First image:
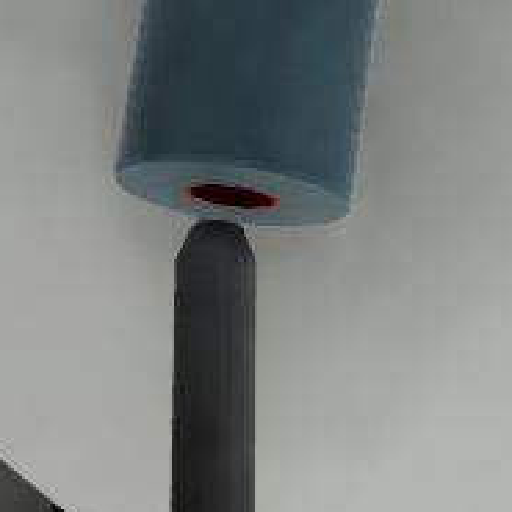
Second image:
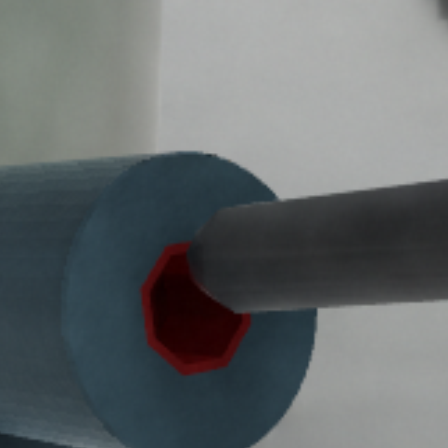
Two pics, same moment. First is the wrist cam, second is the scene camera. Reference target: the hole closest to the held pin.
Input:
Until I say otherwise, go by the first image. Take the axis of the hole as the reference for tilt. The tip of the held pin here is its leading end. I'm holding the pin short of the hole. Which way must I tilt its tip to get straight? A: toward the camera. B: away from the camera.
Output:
A
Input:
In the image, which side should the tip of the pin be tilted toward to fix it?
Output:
Right
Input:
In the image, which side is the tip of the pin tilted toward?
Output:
Left
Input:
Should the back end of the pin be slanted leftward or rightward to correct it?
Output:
It should be slanted leftward.
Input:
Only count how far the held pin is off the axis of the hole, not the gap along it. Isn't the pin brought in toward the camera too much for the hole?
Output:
Yes
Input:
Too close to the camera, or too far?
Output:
Too close.
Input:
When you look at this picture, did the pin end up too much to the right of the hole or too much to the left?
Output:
left
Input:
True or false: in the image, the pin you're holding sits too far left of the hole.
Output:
True
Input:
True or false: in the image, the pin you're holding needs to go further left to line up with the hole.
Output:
False
